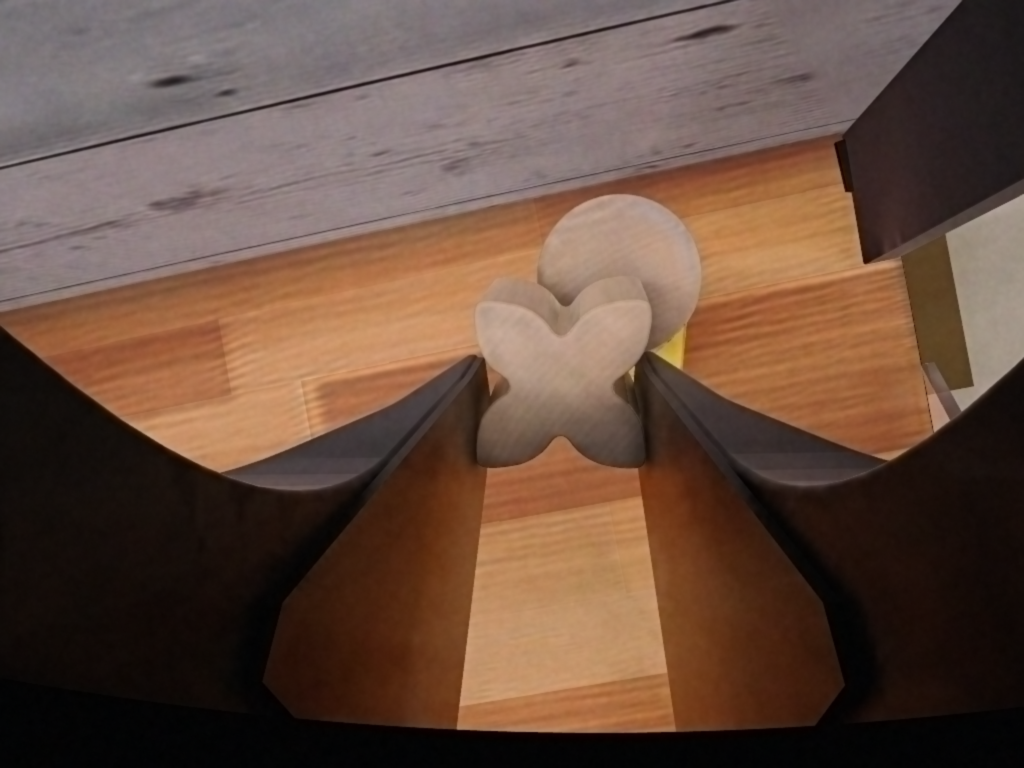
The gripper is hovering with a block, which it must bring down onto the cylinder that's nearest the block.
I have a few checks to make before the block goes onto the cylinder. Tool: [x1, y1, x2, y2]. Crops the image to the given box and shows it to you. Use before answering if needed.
[270, 70, 730, 530]
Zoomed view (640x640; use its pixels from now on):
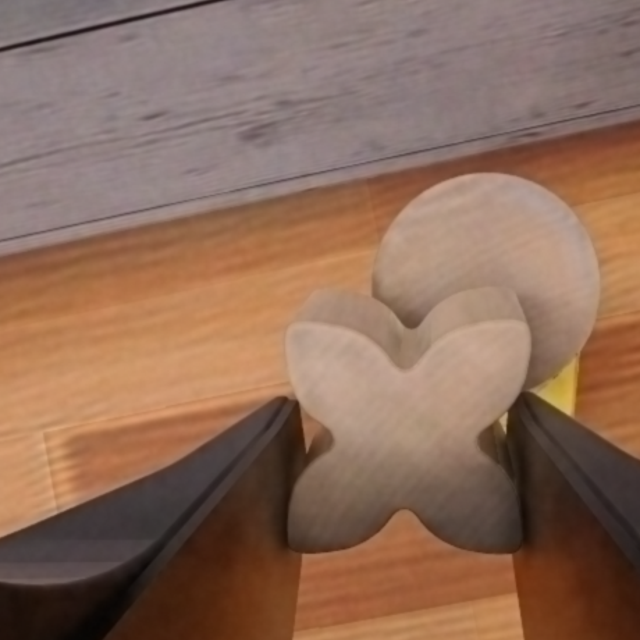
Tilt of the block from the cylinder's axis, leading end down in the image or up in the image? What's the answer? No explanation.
up
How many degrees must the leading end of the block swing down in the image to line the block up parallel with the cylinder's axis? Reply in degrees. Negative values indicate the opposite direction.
16
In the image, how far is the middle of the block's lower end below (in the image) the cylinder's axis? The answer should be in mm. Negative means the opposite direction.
13
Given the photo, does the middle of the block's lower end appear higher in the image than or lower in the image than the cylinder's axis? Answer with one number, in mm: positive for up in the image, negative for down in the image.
-13
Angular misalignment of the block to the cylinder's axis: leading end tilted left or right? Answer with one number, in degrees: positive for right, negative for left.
-1
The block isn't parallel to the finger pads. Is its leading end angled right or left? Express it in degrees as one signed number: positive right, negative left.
1
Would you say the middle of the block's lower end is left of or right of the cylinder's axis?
left
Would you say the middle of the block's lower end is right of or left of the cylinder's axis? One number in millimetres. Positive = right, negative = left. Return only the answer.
-9
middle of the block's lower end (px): [410, 388]
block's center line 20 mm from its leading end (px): [405, 430]
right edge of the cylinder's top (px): [602, 283]
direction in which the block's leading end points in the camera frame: [0.09, -0.25, 0.96]
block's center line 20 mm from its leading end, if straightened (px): [402, 374]
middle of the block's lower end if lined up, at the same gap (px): [486, 278]
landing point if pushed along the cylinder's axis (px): [412, 391]
